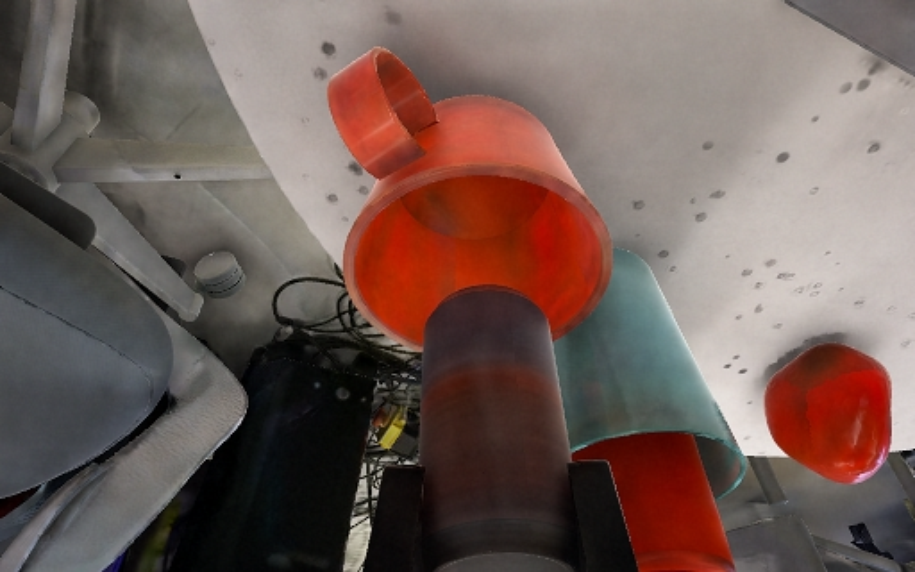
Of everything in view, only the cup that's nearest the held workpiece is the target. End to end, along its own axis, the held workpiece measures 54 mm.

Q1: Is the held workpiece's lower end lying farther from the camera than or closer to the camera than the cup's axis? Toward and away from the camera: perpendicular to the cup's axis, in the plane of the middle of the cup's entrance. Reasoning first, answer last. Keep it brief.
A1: Leading end at (485, 322), cup at (477, 279)
Gap along the axis ≈ 5.5 mm
Pushed straight in, it lands at (484, 304)
Its miss has a component of 25.0 px farther from the camera
Scale that way ≈ 3.12 px/mm
Offset = 25.0 / 3.12 = 8.0 mm
So: farther
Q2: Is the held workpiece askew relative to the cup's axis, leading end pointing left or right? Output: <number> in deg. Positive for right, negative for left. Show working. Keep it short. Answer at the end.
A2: Leading end at (485, 322)
50 mm back along its center line: (500, 556)
If it were straight, that would be at (499, 557)
The difference has a component of 1.4 px right
At about 6.25 px/mm, that's 1.4 / 6.25 = 0.2 mm
Its rear end leans asin(0.2 / 50) = 0° that way
So: 0
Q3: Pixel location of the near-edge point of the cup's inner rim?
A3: (471, 176)
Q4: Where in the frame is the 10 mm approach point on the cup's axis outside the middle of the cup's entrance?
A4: (479, 313)
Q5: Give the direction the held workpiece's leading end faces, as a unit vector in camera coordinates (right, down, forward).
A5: [-0.01, -0.71, 0.71]
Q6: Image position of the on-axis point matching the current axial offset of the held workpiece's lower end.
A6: (478, 297)
